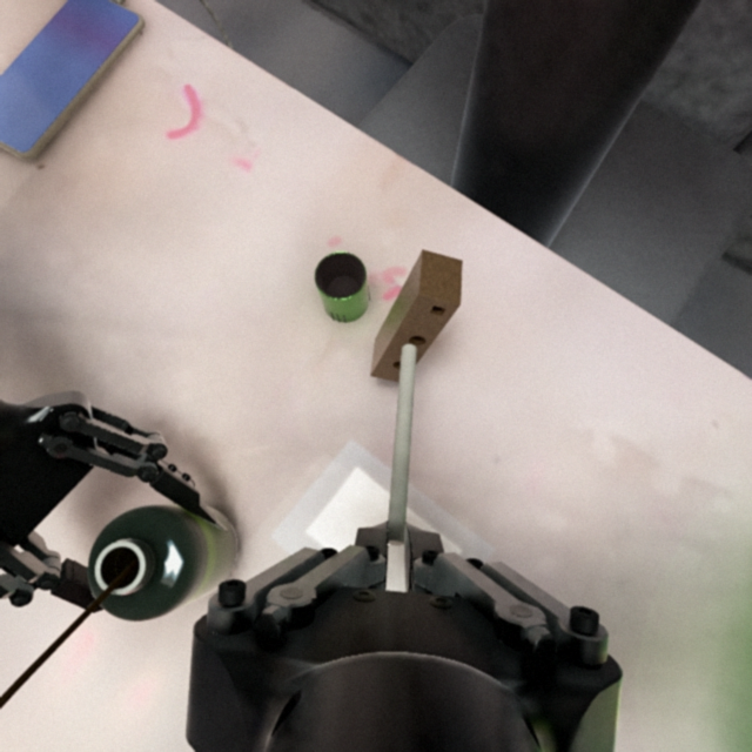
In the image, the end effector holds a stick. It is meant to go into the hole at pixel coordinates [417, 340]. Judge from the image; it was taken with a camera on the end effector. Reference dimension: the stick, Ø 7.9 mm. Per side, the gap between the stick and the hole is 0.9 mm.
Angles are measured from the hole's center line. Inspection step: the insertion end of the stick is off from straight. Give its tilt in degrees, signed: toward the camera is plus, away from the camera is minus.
-5°
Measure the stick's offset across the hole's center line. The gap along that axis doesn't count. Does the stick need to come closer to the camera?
No.
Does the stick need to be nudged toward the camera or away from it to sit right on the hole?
Away from it
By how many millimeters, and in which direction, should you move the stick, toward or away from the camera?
12.2 mm away from the camera
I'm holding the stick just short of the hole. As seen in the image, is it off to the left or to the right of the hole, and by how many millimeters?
To the left, 4.1 mm
